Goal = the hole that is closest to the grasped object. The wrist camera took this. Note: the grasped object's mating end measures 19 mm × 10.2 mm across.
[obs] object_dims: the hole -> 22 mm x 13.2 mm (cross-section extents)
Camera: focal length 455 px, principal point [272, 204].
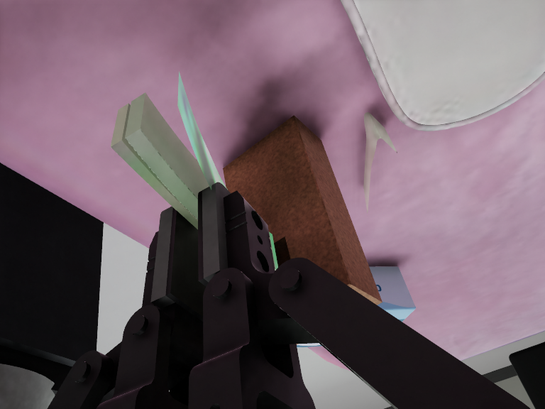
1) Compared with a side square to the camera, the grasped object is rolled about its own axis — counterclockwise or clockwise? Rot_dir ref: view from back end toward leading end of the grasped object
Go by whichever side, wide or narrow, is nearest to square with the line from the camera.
clockwise
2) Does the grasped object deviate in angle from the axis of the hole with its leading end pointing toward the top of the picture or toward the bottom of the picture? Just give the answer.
down
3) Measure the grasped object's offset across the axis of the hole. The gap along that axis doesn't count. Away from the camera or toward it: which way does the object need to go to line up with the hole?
toward
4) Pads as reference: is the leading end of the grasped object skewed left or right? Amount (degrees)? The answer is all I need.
left, 1°
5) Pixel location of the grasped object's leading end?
[264, 257]
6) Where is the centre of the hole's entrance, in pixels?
[277, 266]
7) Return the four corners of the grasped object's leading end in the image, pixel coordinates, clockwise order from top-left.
[251, 244], [272, 234], [279, 271], [256, 281]
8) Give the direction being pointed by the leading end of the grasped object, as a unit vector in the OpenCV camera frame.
[0.48, 0.59, 0.65]
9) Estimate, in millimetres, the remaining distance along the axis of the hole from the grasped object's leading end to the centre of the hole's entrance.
7.3 mm
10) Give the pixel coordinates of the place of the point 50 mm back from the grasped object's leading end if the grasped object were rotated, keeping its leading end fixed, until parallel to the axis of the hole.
[164, 205]
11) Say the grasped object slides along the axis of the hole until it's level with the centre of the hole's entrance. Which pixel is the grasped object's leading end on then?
[276, 263]
